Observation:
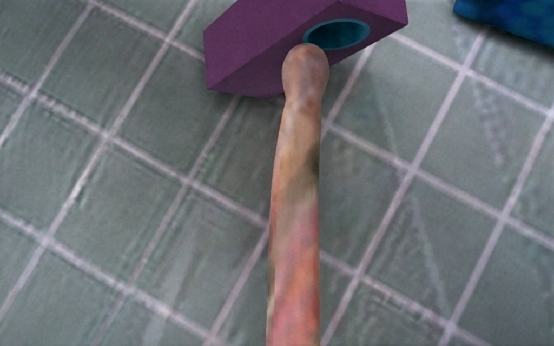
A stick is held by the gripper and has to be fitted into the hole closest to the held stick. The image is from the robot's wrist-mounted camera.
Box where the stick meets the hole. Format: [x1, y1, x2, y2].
[220, 0, 470, 250]
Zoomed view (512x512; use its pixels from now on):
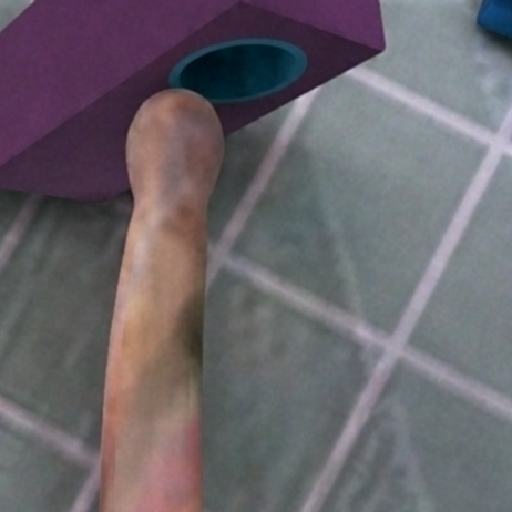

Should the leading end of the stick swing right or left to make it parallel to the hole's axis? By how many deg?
Left, 6.4 deg

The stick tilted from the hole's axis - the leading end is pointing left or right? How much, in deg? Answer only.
Right, 6.4 deg

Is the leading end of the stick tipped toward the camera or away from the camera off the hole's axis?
Away

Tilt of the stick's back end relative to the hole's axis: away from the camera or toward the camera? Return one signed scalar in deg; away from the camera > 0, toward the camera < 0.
-2.2
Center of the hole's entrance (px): [237, 73]
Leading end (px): [177, 93]
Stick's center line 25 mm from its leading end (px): [173, 256]
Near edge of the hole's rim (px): [236, 44]
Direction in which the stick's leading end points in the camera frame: [0.03, -0.98, 0.19]
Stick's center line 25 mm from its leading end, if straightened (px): [194, 257]
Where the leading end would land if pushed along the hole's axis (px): [175, 79]
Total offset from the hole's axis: 9 mm
